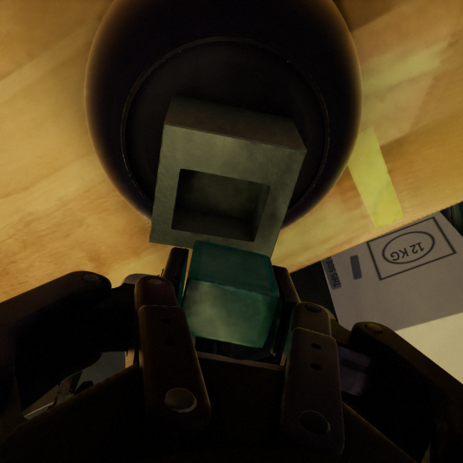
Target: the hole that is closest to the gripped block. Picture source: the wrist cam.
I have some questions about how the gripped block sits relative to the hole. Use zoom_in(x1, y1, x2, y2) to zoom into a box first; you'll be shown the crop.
zoom_in(60, 100, 340, 380)
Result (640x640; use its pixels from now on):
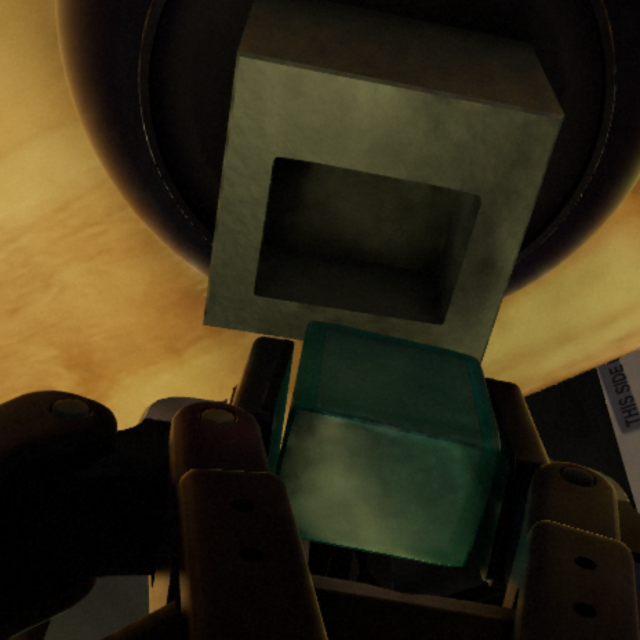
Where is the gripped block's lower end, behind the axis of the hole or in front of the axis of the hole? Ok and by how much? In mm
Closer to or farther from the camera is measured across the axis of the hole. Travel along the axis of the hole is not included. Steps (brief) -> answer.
Leading end at (380, 394), hole at (364, 245)
Gap along the axis ≈ 16.4 mm
Pushed straight in, it lands at (378, 343)
Its miss has a component of 97.7 px away from the viewer
Scale that way ≈ 4.2 px/mm
Offset = 97.7 / 4.2 = 23.3 mm
Answer: Behind, 23.3 mm
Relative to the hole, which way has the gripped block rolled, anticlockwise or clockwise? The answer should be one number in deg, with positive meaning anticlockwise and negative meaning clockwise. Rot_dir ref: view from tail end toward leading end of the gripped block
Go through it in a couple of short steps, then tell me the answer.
Across its leading end, its midline runs from (295, 376) to (462, 411)
Matched to the hole, that would run from (295, 379) to (463, 409)
So it's rolled about 2° clockwise
Answer: -2
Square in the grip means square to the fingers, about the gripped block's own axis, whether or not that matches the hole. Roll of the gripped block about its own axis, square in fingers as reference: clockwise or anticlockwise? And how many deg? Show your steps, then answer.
Across its leading end, its midline runs from (295, 376) to (462, 411)
Square in the fingers, that would run from (295, 379) to (463, 408)
So it's rolled about 2° clockwise
Answer: Clockwise, 2°
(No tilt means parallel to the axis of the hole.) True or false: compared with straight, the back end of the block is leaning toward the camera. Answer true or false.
true
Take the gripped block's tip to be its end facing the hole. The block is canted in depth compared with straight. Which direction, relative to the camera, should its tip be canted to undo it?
Toward the camera
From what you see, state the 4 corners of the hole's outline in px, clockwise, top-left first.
(274, 155), (484, 193), (444, 326), (251, 295)
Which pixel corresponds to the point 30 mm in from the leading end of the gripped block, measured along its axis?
(382, 475)
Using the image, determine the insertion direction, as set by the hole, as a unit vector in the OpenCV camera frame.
[-0.03, -0.55, 0.83]
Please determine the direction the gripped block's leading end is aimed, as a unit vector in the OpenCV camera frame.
[-0.02, -0.34, 0.94]
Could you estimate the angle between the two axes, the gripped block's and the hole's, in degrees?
14°
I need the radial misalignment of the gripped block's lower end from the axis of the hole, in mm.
23.4 mm
